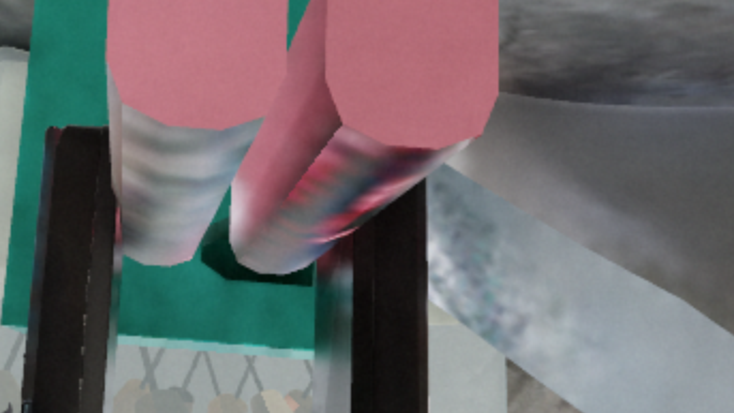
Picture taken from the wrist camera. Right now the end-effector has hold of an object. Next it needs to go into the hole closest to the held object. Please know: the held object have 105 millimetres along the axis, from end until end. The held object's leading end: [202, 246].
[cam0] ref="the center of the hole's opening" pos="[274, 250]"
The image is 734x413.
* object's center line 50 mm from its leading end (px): [234, 184]
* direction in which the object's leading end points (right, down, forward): [-0.10, 0.13, 0.99]
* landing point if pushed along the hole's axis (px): [202, 246]

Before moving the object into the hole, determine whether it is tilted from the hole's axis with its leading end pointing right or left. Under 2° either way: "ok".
ok

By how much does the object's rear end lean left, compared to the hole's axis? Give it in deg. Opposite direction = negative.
-0.5

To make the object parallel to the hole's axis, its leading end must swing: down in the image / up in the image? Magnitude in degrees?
up, 0.7°

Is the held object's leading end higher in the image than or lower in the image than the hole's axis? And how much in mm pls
higher, 0.5 mm

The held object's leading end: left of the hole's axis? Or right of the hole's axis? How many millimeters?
left, 11.0 mm

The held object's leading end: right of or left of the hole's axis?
left
